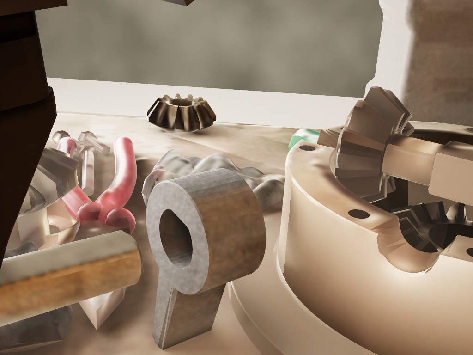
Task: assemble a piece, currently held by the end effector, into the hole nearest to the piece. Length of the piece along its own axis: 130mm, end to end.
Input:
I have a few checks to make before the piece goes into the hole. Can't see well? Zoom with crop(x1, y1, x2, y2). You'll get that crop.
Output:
crop(0, 85, 270, 355)
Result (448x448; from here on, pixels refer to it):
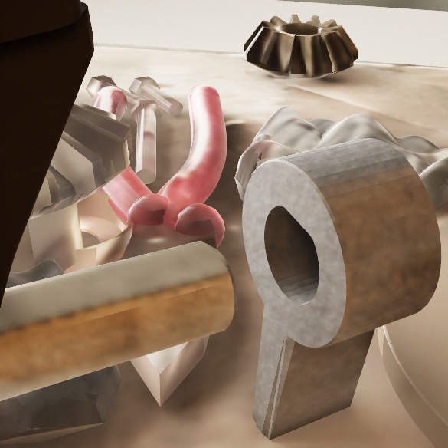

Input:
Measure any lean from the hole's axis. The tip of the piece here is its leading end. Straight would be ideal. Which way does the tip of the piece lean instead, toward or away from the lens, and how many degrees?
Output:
Away from the lens, 3°

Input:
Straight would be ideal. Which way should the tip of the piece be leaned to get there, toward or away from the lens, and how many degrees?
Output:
Toward the lens, 3°

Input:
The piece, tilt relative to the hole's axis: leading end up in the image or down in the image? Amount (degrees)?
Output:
Down, 1 deg

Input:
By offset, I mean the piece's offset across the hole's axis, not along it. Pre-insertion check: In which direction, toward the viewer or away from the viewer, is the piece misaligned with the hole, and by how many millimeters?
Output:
Away from the viewer, 2 mm

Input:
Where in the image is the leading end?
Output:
(215, 284)

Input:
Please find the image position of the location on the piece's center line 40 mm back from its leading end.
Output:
(33, 335)

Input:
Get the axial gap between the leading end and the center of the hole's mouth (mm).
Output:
19 mm

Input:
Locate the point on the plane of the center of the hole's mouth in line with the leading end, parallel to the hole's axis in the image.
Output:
(288, 262)
